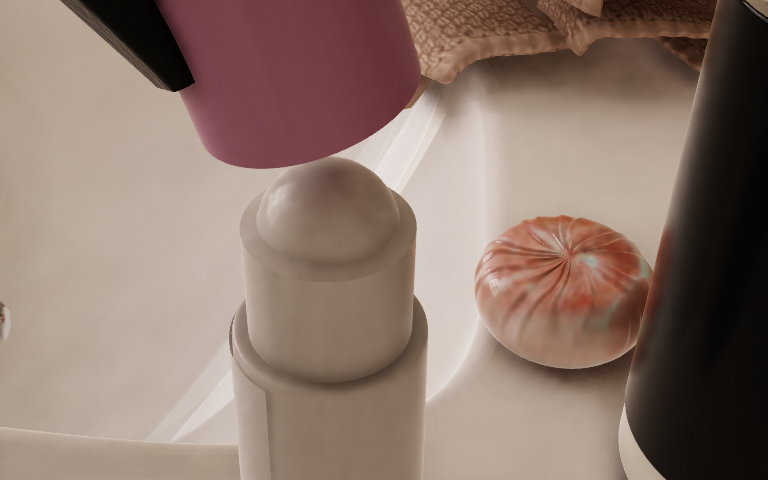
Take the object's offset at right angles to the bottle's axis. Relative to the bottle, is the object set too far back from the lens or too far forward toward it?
Too far back from the lens, 2.0 mm.

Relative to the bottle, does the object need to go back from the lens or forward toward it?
Forward toward the lens, 2.0 mm.

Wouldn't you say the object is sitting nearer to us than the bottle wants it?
No

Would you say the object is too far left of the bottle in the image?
Yes

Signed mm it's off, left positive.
2.7 mm

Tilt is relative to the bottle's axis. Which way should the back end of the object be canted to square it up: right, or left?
It should be canted right.

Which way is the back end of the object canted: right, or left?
It's canted left.

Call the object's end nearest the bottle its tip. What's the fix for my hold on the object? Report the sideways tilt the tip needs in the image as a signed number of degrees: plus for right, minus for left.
-16°
